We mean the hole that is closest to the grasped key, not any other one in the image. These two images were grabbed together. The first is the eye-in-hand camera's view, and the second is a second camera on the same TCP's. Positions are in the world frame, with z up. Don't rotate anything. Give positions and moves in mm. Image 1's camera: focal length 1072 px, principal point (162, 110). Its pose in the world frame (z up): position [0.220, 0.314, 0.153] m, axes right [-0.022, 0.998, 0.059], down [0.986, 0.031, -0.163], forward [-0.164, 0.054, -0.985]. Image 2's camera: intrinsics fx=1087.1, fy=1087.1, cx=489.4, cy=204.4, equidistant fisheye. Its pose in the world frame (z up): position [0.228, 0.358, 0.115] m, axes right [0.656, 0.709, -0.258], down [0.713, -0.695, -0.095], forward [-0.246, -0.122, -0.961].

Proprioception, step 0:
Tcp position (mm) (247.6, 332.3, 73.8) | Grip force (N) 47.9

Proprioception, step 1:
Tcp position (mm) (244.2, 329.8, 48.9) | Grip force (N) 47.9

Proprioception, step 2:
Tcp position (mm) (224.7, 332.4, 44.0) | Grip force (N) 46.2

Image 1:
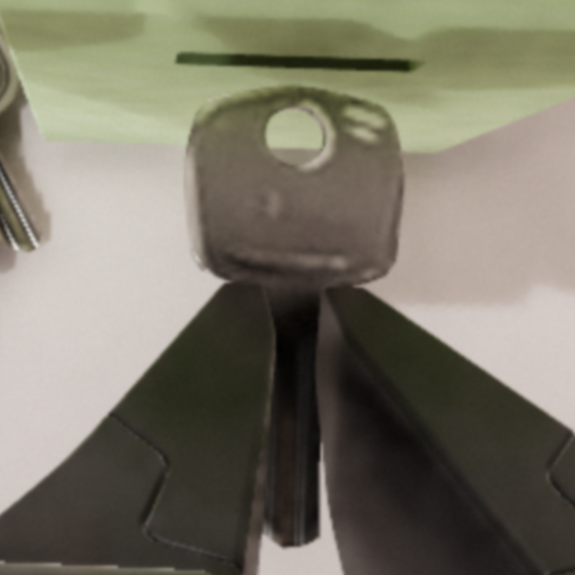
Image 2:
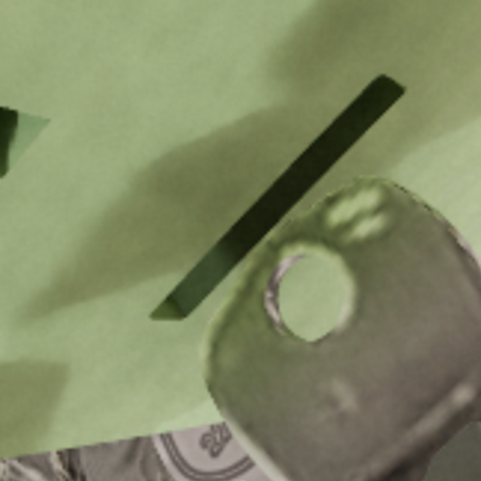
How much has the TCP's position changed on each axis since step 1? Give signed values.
(-19.5, 2.6, -4.9)
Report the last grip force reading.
46.2 N
